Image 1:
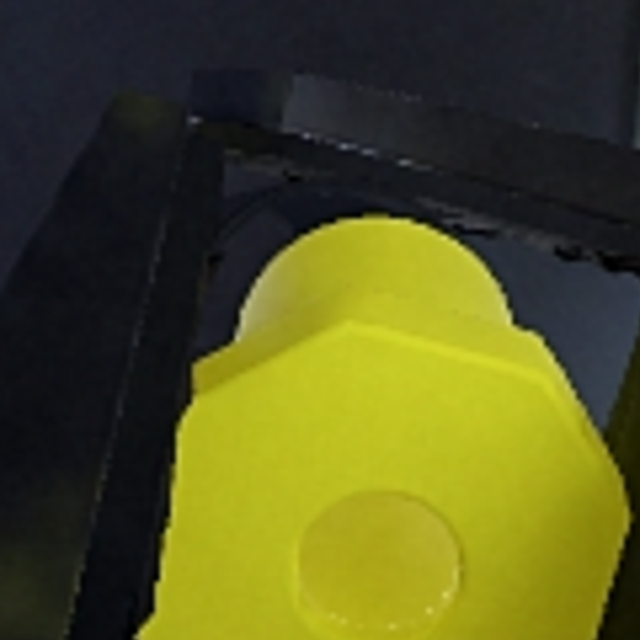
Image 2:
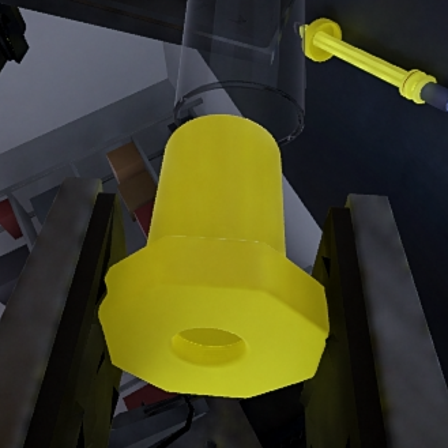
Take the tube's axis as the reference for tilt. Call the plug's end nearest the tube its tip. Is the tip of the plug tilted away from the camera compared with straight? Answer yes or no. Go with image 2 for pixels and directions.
yes
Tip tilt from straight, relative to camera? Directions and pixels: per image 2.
19° away from the camera.
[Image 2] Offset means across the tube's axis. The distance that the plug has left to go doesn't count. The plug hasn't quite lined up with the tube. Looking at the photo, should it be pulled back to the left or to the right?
It should be pulled back to the right.
